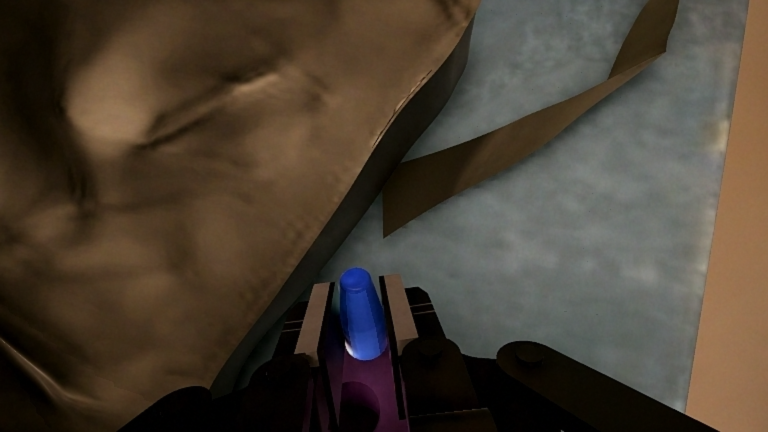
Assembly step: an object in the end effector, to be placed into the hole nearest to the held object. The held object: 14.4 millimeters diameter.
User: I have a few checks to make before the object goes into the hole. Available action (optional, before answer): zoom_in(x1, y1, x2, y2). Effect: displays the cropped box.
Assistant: zoom_in(260, 182, 510, 432)
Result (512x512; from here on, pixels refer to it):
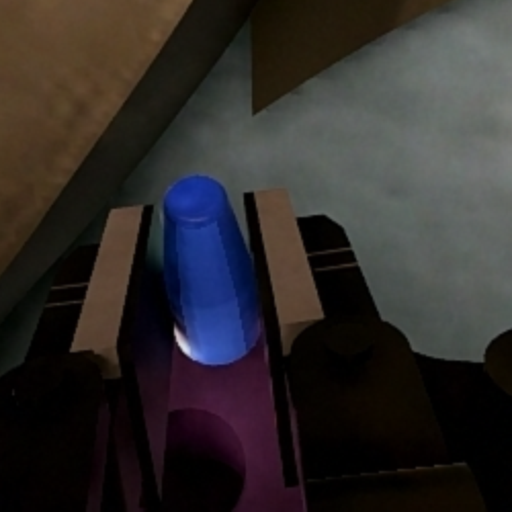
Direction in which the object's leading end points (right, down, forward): [0.07, 0.75, 0.66]
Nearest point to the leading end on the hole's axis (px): [179, 453]
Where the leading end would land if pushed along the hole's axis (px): [221, 343]
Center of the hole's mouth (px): [184, 469]
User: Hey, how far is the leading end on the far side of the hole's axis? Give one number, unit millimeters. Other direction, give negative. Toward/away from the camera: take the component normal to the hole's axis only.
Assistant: 18.1
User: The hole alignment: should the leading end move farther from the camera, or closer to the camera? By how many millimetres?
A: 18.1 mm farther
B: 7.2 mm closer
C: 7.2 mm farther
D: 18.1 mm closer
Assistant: D
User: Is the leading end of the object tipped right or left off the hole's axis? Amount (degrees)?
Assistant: 0°
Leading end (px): [218, 325]
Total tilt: 0°
